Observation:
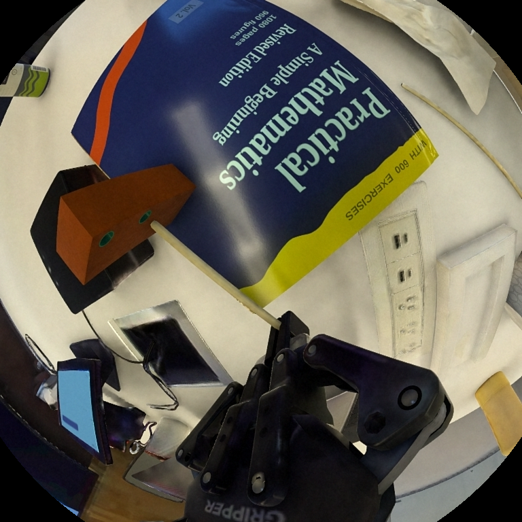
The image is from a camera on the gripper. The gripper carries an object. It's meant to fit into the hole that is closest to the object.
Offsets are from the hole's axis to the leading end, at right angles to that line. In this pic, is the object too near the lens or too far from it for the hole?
Too far

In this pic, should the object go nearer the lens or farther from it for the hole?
Nearer

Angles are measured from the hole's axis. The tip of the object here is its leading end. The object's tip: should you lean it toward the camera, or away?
away

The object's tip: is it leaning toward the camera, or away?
toward

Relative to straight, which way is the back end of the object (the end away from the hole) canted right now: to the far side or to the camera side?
Far side

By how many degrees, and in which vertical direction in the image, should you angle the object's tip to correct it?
3° up

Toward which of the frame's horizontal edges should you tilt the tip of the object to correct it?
Toward the top edge
